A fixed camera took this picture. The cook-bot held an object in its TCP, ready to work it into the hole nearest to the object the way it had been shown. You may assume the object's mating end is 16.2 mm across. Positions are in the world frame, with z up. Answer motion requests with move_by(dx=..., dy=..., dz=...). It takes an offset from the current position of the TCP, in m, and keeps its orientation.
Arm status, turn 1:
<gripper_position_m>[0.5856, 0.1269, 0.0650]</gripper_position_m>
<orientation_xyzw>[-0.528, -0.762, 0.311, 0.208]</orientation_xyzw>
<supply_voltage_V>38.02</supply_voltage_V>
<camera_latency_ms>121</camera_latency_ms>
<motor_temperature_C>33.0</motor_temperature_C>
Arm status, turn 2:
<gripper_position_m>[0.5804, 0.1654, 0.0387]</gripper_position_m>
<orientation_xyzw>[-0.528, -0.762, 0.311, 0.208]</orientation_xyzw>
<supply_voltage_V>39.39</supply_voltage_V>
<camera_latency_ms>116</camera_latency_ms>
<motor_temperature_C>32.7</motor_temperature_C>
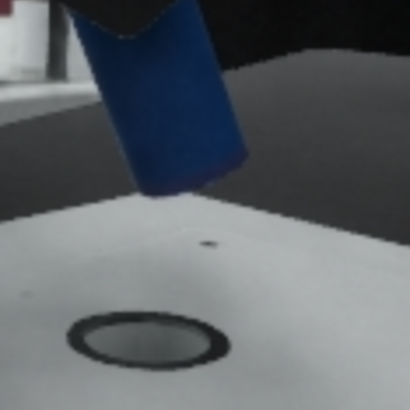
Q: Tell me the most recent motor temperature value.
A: 32.7 C
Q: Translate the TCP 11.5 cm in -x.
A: move_by(dx=-0.1150, dy=0.0000, dz=0.0000)
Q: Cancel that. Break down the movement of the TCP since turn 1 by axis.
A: [-0.0052, 0.0385, -0.0263]
